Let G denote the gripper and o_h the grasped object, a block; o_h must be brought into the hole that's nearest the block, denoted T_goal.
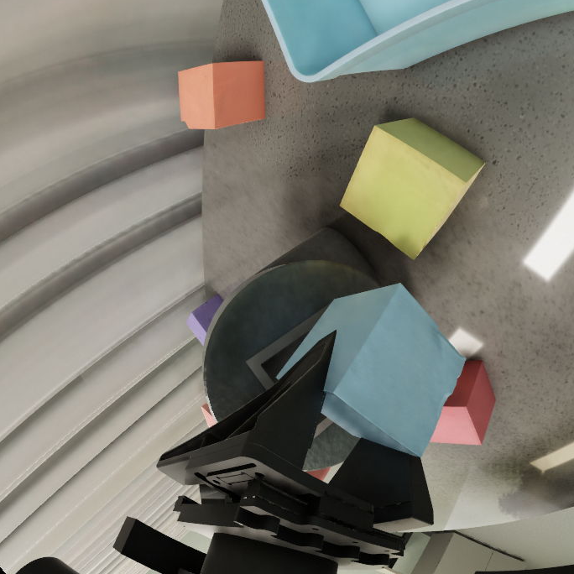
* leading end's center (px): [342, 368]
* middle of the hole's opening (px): [320, 374]
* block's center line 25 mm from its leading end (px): [367, 371]
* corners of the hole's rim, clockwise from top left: [260, 364], [330, 314], [371, 380], [310, 430]
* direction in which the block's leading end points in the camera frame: [-0.56, 0.20, 0.80]
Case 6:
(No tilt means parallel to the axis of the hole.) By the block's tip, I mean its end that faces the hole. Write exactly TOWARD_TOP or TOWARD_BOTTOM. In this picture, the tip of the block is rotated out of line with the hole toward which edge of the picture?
TOWARD_BOTTOM
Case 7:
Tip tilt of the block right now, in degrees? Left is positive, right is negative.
+7°
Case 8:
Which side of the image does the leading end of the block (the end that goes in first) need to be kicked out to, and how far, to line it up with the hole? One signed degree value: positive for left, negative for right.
-7°
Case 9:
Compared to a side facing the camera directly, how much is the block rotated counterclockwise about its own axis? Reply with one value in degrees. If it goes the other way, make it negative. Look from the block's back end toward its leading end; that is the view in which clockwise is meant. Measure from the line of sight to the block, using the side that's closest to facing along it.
-31
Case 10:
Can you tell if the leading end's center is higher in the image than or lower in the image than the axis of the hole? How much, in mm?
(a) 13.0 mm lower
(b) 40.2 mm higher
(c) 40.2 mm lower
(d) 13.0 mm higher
d
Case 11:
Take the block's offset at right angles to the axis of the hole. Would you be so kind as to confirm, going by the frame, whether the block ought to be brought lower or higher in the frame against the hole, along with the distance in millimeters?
Lower, 13.0 mm
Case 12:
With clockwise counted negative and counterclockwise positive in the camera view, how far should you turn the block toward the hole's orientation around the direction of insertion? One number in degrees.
-14°
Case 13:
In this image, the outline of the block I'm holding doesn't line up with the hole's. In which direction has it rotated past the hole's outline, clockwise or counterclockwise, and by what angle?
Counterclockwise, 14°.
